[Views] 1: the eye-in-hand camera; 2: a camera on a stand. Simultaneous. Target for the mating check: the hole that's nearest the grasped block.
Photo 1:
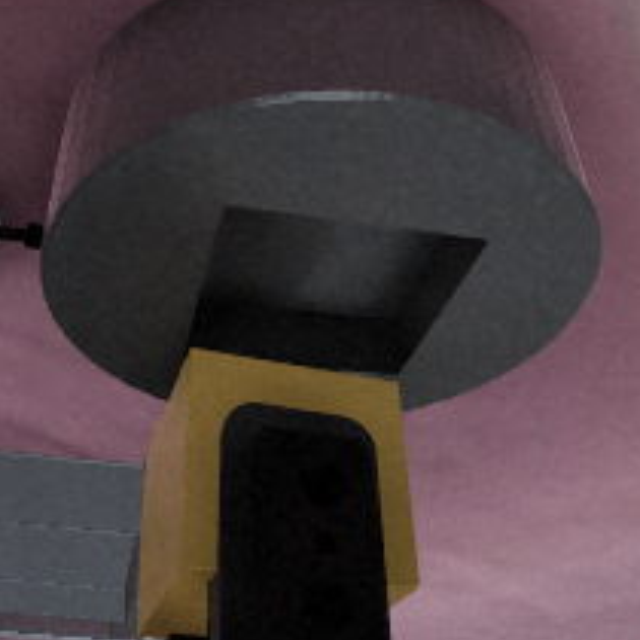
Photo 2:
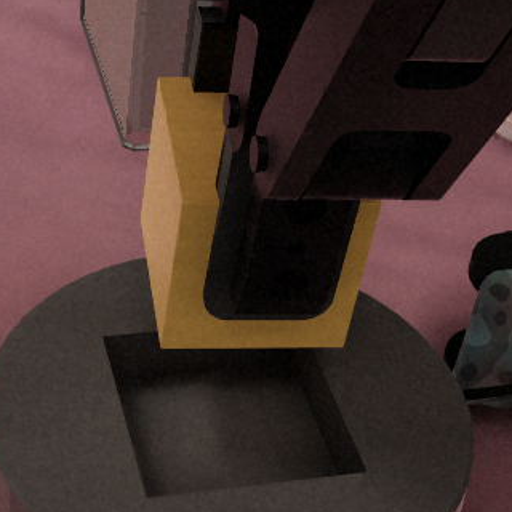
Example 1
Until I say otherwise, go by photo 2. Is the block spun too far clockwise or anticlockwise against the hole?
clockwise
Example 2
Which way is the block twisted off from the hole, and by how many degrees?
Clockwise, 6°
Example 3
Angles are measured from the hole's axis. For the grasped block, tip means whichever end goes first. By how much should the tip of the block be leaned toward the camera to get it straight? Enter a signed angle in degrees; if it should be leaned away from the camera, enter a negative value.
3°
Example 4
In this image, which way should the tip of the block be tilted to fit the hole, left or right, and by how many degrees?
Right, 3 degrees
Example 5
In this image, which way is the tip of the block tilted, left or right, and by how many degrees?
Left, 3 degrees
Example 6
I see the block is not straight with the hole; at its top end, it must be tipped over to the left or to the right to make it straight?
It must be tipped to the left.
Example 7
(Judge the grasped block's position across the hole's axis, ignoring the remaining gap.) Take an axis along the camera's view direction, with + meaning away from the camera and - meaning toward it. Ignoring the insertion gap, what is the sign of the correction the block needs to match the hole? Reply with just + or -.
-
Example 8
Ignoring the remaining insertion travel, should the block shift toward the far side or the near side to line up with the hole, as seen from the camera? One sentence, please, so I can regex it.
It should shift toward the near side.
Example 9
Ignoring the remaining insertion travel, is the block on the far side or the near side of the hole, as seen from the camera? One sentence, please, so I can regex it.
It is on the far side.
